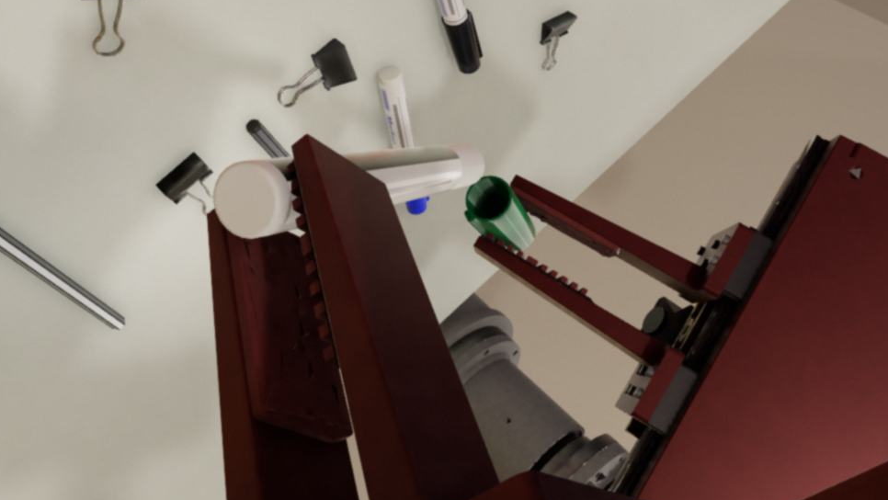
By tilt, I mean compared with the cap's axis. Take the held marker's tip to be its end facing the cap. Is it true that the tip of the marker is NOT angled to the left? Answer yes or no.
yes

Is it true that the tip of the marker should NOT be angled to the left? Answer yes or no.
no

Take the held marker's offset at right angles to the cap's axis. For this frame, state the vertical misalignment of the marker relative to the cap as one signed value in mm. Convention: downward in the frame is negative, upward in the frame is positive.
+6.3 mm

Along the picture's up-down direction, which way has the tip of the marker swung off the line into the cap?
Upward

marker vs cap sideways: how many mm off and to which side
3.2 mm, left

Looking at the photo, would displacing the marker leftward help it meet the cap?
No

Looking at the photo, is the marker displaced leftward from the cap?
Yes
